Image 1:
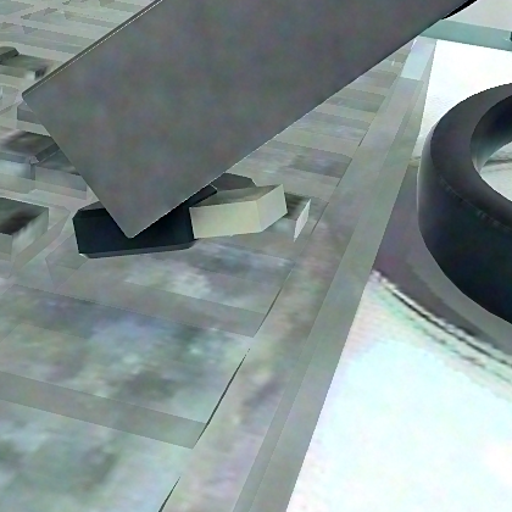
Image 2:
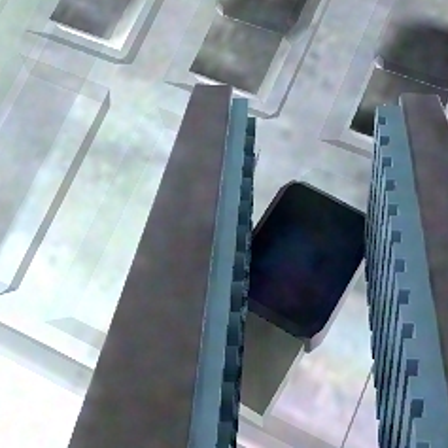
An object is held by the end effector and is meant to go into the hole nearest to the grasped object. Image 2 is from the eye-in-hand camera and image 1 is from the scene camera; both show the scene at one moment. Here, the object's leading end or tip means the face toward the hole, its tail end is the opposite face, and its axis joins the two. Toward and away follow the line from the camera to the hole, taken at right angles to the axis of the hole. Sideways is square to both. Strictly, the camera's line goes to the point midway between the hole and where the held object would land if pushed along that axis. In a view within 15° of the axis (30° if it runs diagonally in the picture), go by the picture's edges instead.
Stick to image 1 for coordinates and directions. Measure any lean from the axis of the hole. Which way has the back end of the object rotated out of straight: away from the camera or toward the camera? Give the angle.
Away from the camera, 14°

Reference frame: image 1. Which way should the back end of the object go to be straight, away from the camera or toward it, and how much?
Toward the camera, 14 degrees.

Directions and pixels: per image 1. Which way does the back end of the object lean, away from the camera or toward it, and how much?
Away from the camera, 14 degrees.

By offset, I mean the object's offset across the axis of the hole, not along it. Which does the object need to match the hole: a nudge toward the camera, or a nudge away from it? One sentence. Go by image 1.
It needs a nudge away from the camera.

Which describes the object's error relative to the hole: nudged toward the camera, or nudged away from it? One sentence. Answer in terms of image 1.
It's nudged toward the camera.

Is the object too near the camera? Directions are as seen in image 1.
Yes

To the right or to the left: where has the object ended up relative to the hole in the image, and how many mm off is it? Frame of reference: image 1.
To the right, 1.0 mm

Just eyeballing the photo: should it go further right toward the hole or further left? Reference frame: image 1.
It should go further left.

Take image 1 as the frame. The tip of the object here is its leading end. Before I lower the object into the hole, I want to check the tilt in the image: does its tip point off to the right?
Yes

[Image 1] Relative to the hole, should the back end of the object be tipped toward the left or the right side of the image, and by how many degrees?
Toward the right side, 16 degrees

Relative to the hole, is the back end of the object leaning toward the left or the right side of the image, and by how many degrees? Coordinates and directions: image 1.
Toward the left side, 16 degrees
